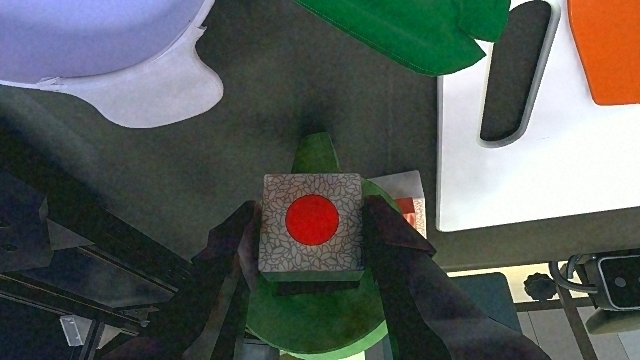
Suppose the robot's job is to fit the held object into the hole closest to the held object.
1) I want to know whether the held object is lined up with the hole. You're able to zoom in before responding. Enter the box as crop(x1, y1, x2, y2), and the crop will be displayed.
crop(200, 160, 400, 360)
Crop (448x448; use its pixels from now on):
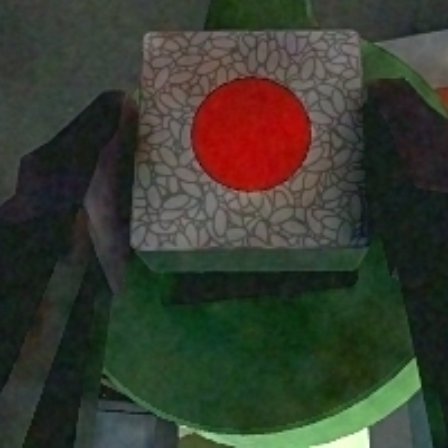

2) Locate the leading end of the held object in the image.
[254, 169]

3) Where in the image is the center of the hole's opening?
[255, 200]

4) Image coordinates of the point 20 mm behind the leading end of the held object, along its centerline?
[251, 133]

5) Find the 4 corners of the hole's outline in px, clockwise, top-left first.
[170, 129], [343, 102], [358, 285], [159, 307]

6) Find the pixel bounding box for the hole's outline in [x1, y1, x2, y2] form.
[159, 102, 358, 307]

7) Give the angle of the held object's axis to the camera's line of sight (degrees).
16 degrees

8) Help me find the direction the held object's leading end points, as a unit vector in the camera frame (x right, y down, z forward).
[0.01, 0.42, 0.91]

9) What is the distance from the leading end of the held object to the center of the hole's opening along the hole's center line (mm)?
11.6 mm

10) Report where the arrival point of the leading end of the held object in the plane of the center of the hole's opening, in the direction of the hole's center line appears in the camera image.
[271, 194]

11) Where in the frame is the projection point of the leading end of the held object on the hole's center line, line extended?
[236, 175]

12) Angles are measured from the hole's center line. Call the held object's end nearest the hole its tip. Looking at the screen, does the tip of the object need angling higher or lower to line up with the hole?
Lower

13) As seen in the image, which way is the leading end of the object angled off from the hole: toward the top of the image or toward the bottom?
top

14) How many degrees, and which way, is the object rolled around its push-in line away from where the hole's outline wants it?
2° clockwise.

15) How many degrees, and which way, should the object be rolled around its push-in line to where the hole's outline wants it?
2° counterclockwise.

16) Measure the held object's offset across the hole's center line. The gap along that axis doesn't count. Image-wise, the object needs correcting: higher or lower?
Lower

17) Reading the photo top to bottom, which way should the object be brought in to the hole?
Toward the bottom

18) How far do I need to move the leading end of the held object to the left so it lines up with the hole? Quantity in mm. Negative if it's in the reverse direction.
3.3

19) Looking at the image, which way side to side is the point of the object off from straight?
Left
